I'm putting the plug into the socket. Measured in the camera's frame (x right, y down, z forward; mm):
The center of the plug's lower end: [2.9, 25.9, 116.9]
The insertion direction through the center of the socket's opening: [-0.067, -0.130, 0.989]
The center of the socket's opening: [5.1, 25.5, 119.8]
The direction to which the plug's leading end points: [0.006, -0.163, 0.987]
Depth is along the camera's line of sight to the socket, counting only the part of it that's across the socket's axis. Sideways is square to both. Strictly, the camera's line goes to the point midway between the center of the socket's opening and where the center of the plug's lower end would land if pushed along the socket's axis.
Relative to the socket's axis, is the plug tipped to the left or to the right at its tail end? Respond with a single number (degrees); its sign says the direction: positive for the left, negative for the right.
5
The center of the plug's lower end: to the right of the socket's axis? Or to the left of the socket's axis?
left
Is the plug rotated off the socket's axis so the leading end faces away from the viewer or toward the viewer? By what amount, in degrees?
toward, 1 deg
